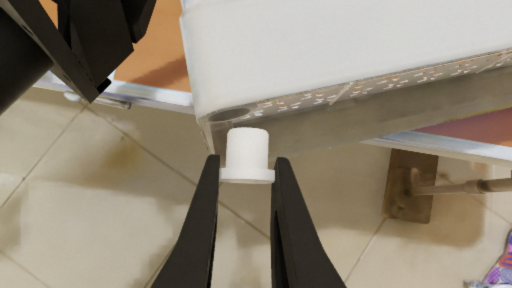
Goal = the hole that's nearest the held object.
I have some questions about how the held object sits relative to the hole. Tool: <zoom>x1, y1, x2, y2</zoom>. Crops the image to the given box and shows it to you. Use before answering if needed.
<zoom>200, 70, 340, 210</zoom>
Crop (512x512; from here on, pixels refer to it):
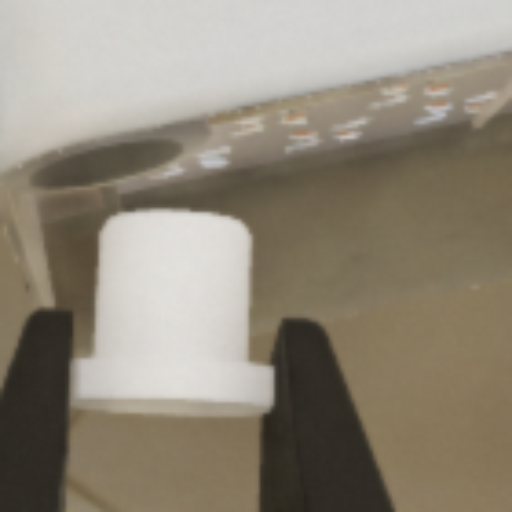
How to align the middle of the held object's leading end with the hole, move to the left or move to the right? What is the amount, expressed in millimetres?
Left, 5 mm
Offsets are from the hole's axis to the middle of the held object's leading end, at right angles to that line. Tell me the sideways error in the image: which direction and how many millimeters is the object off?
Right, 5 mm
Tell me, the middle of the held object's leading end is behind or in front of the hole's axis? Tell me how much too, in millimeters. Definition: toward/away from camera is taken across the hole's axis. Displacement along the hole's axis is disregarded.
0 mm
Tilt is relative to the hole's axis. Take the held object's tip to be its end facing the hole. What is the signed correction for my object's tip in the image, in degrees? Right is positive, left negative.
-15°
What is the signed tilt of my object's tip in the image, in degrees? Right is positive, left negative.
15°
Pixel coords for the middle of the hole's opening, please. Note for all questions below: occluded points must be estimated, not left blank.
[106, 163]
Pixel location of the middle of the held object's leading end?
[176, 223]
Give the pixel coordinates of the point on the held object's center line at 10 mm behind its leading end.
[171, 338]
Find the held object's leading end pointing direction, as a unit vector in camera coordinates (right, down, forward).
[0.04, -0.99, 0.15]
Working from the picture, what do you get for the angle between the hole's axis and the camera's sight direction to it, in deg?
78°
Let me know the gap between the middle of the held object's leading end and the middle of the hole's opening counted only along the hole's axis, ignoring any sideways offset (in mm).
6 mm
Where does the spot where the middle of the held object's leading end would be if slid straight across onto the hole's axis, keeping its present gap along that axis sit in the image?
[122, 235]
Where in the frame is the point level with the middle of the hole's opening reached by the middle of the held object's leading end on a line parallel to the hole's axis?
[159, 151]
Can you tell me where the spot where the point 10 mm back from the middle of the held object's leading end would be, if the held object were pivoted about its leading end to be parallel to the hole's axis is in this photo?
[201, 336]
